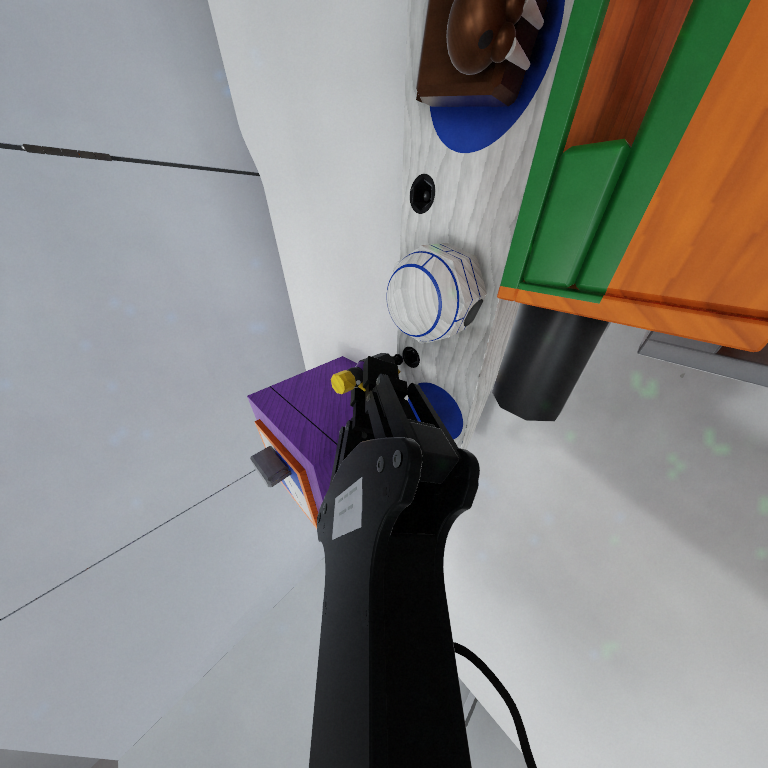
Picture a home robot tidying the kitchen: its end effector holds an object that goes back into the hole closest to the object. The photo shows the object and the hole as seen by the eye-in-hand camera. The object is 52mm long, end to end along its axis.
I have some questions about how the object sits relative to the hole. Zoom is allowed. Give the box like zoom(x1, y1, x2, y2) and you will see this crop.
zoom(360, 300, 460, 400)
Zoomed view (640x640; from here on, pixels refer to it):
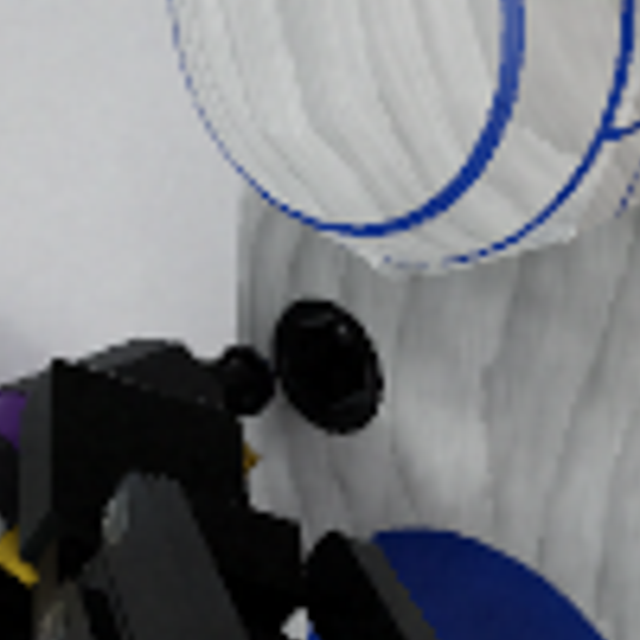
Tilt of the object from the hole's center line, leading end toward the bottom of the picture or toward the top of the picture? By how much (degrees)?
3 degrees down
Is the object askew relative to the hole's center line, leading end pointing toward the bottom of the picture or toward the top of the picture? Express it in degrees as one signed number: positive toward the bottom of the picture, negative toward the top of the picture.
+3
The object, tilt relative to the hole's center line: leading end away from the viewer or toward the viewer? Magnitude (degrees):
7 degrees away
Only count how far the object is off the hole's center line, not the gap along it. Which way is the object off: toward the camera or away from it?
Away from the camera, 7.8 mm.
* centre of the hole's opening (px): (326, 366)
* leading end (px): (257, 375)
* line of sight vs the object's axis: 41 degrees
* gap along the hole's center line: 1.3 mm
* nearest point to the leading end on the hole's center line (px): (317, 371)
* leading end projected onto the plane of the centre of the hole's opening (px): (266, 370)
